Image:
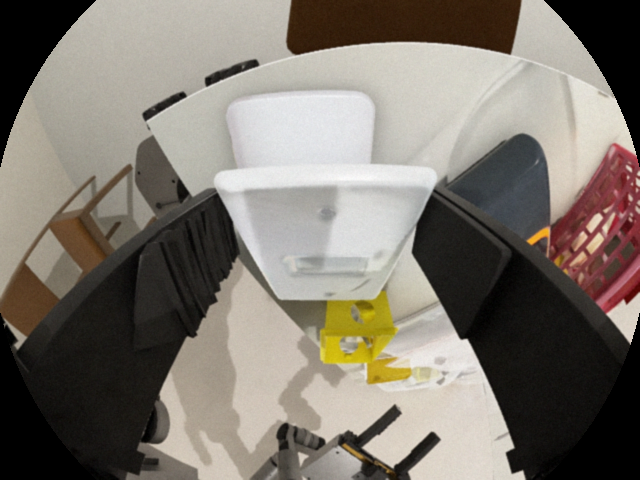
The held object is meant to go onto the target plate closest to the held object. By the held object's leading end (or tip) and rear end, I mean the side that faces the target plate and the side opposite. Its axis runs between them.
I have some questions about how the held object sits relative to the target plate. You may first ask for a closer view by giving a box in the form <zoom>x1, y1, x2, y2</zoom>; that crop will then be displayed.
<zoom>170, 0, 550, 380</zoom>
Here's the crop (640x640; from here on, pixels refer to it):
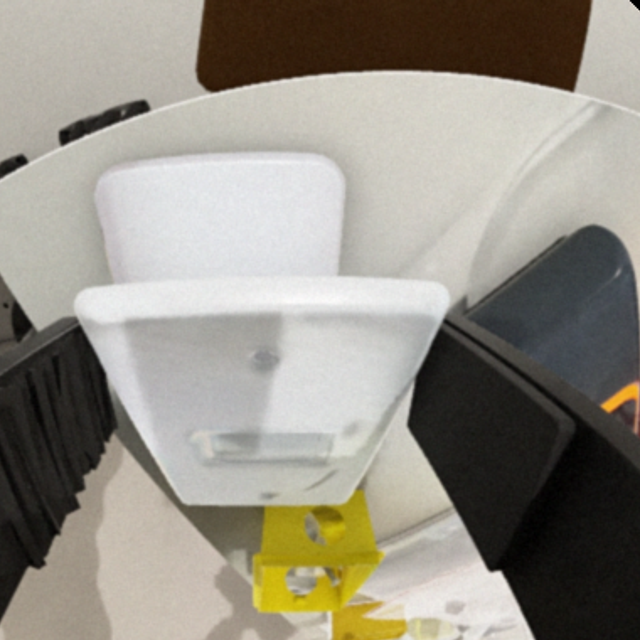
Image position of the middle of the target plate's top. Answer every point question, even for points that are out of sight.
[225, 341]
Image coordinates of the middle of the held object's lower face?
[264, 430]
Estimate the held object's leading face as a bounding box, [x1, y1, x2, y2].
[70, 279, 455, 495]
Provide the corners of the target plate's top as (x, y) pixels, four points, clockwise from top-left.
[88, 174], [348, 161], [313, 451], [158, 450]
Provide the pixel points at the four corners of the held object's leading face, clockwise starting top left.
[70, 284], [455, 279], [349, 493], [179, 495]
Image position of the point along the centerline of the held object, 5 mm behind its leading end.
[264, 446]
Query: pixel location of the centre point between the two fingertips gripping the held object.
[261, 373]
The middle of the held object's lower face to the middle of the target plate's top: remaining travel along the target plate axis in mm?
28.1 mm
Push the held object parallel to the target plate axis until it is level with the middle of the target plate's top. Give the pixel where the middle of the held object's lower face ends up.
[263, 368]
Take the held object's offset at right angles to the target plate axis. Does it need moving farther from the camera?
No.
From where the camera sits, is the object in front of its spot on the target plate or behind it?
behind
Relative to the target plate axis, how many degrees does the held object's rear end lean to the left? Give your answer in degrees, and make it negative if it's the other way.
-1.2
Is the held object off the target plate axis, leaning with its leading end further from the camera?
no
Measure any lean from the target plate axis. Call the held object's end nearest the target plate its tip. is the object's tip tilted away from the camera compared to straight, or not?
no
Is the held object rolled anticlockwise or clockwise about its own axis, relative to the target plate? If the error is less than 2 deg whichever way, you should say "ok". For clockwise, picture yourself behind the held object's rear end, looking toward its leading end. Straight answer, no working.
ok
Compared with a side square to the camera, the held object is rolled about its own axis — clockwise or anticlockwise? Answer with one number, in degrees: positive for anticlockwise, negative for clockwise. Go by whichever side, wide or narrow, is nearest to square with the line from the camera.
-0.3
